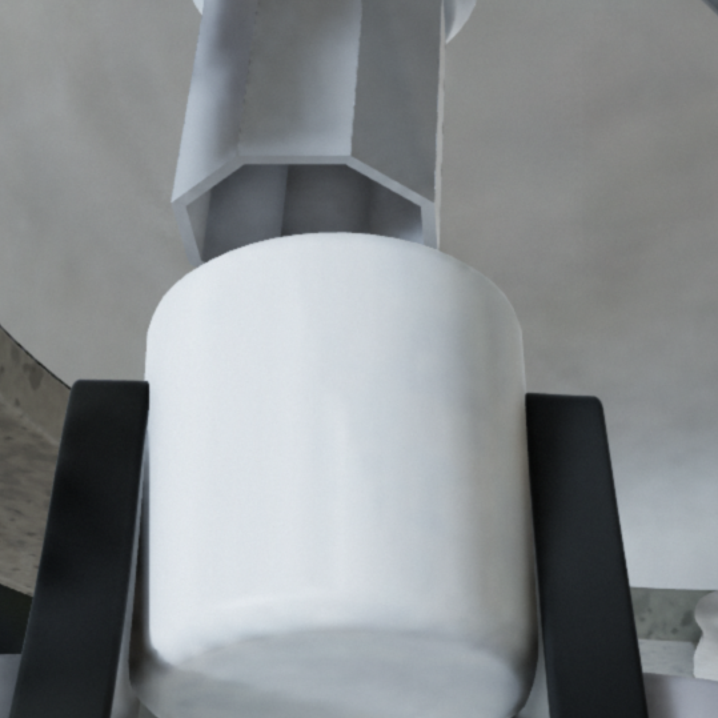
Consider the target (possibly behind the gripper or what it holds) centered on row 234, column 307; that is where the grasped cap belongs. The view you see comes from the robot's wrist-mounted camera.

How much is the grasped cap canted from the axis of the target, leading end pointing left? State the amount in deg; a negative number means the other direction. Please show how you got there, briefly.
Leading end at [335, 329]
30 mm back along its center line: [333, 646]
If it were straight, that would be at [310, 647]
The difference has a component of 23.2 px right
At about 12.36 px/mm, that's 23.2 / 12.36 = 1.9 mm
Its tail end leans asin(1.9 / 30) = 4° that way, so its leading end points left
So: 4

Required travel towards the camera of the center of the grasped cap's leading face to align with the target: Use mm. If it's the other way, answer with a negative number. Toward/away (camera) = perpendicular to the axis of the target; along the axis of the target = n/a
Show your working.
Leading end at [335, 329], target at [307, 234]
Gap along the axis ≈ 16.5 mm
Pushed straight on, it lands at [346, 186]
Its miss has a component of 50.9 px towards the camera
Scale that way ≈ 5.68 px/mm
Offset = 50.9 / 5.68 = 9.0 mm
So: -9.0

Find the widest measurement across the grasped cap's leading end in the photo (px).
366

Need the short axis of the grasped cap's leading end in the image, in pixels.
193

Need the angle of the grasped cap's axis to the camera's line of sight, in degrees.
58

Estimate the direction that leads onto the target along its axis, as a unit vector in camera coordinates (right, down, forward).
[0.05, -0.79, 0.61]

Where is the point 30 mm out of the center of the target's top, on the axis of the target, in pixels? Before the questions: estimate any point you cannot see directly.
[281, 502]

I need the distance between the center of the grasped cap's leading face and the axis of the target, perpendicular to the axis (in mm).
9.6
